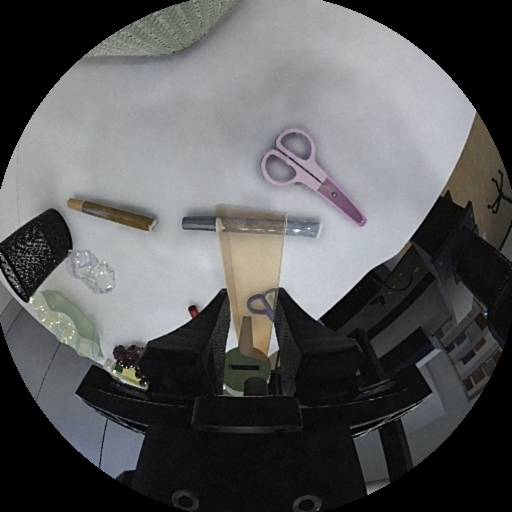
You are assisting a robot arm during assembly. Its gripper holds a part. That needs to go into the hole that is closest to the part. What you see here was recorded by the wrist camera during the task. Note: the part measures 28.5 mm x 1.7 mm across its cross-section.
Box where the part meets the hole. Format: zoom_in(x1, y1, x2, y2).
zoom_in(180, 260, 300, 380)
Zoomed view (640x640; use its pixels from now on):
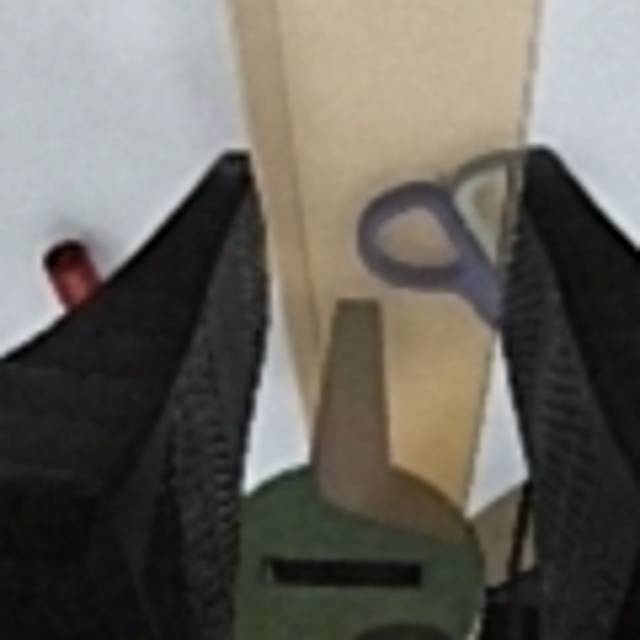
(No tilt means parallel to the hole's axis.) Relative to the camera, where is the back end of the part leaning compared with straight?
Toward the camera
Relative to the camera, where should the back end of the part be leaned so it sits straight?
Away from the camera
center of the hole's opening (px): (344, 574)
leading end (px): (391, 519)
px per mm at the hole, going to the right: 4.8
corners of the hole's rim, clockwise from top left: (267, 558), (422, 563), (422, 587), (265, 582)
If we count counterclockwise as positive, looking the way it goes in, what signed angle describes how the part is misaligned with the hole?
-18°
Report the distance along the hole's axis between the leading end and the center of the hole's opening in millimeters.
Unclear at this size: about 2 to 24 mm. A closer look would settle it.
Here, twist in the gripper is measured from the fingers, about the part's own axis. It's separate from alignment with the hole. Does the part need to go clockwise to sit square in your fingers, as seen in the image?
No
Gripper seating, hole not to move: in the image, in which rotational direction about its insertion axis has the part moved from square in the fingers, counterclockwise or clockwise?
Clockwise
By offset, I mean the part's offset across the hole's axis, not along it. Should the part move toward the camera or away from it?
toward
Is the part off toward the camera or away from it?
away
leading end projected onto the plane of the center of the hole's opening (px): (391, 557)
